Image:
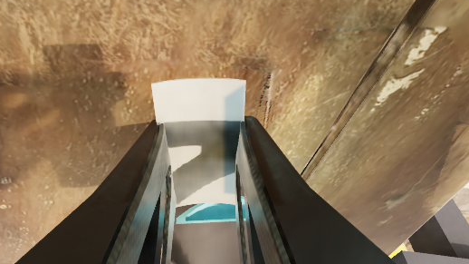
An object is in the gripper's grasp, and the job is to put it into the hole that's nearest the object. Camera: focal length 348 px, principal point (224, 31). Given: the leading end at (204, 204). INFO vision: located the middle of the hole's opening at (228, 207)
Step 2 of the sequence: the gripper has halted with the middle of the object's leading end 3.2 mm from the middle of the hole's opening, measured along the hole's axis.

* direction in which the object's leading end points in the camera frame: [0.00, 0.86, 0.52]
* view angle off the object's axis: 32 degrees
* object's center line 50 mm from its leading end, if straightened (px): (200, 88)
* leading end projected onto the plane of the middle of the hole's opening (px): (204, 210)
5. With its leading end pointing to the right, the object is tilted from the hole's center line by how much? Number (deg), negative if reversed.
1
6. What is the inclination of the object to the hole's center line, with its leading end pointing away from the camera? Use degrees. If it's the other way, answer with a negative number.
-3
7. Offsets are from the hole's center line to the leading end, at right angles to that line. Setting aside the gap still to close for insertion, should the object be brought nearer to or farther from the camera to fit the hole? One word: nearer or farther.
farther
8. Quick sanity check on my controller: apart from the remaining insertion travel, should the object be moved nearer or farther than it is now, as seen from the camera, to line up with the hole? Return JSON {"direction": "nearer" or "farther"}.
{"direction": "farther"}
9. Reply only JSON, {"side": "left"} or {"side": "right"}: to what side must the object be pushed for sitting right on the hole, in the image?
{"side": "right"}
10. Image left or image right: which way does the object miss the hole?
Image left
